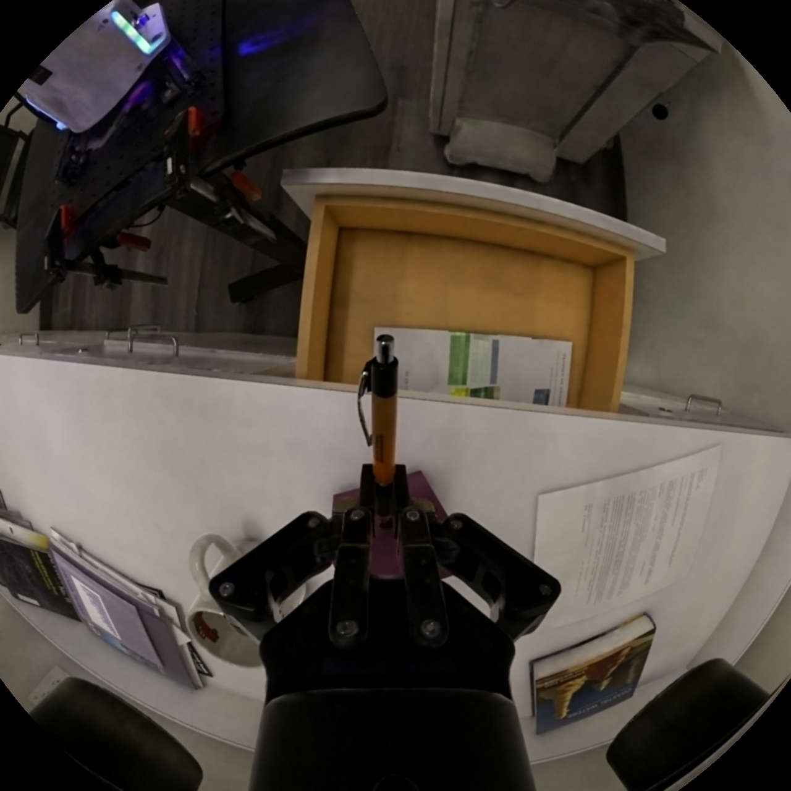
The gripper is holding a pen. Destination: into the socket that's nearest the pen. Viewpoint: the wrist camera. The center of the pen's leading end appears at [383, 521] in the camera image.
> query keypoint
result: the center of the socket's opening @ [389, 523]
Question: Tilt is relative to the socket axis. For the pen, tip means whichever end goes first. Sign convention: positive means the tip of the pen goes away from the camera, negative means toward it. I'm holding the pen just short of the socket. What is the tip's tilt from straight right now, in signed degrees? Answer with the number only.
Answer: 34.3
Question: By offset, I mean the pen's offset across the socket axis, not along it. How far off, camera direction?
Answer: 2 mm too close to the camera.
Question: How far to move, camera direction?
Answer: 2 mm away from the camera.
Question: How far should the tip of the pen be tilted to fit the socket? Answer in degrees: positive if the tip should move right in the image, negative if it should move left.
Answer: +8.2°
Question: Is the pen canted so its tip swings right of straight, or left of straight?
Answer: Left
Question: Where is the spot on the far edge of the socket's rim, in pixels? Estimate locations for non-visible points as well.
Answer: [387, 518]
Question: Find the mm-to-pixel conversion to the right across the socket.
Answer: 1.5
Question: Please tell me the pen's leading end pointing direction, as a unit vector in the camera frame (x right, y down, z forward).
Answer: [-0.03, 0.75, 0.66]
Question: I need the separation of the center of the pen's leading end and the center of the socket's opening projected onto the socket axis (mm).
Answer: 4
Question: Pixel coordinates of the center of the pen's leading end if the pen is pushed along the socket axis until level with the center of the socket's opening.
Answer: [385, 526]
